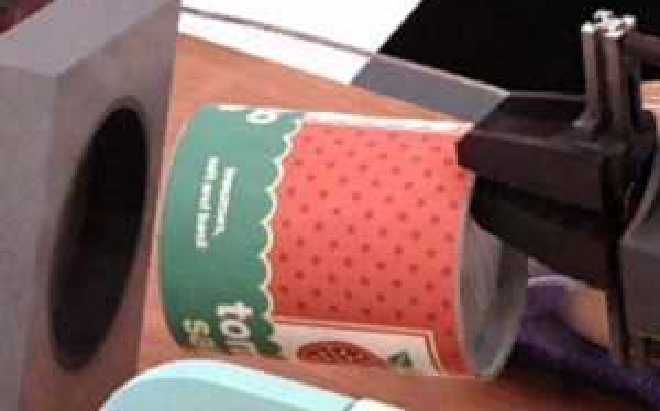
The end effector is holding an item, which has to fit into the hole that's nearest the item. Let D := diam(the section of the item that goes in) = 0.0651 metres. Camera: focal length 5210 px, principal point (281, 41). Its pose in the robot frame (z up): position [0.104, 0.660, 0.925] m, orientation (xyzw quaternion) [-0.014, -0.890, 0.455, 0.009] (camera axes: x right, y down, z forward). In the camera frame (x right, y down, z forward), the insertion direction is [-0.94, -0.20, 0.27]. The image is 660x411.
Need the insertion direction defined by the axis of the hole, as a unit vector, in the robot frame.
[0.93, -0.37, 0.00]

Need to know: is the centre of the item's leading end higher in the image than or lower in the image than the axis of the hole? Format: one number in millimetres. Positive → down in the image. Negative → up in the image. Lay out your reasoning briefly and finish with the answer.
Leading end at (197, 227), hole at (100, 233)
Gap along the axis ≈ 26.1 mm
Pushed straight in, it lands at (104, 206)
Its miss has a component of 26.9 px up in the image
Scale that way ≈ 3.81 px/mm
Offset = 26.9 / 3.81 = 7.1 mm
So: -7.1

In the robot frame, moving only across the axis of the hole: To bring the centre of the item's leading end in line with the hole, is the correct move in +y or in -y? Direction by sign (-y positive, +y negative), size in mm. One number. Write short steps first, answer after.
Move down in the image ≈ 7.1 mm, along [0.24, 0.60, -0.77]
Move away from the camera ≈ 1.2 mm, along [-0.28, -0.71, -0.64]
y: 7.1 × 0.6 + 1.2 × -0.71 = 3.4 mm
So: -3.4

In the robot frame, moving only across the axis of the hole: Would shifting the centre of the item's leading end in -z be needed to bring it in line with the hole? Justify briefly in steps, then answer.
Move down in the image ≈ 7.1 mm, along [0.24, 0.60, -0.77]
Move away from the camera ≈ 1.2 mm, along [-0.28, -0.71, -0.64]
z: 7.1 × -0.77 + 1.2 × -0.64 = -6.2 mm
So: Yes

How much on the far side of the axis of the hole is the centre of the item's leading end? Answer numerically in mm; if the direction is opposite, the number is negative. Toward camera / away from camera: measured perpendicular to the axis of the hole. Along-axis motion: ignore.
-1.2

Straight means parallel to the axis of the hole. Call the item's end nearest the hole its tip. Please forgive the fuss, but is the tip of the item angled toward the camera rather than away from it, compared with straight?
No

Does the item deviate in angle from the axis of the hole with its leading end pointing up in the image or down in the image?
Down

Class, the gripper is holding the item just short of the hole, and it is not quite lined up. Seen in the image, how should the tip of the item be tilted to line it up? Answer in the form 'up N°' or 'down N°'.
up 7°

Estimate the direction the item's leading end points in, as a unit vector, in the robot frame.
[0.94, -0.33, -0.13]

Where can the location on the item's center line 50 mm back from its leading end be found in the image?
(380, 243)

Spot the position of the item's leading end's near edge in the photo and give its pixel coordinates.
(157, 219)

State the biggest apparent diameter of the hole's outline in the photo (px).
259 px

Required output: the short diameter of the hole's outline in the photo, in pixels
77 px

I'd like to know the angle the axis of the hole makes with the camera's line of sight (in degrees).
73°

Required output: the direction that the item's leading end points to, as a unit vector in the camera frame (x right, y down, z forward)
[-0.95, -0.07, 0.31]

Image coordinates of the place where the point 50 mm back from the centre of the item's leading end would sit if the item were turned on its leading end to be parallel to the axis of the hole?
(379, 268)
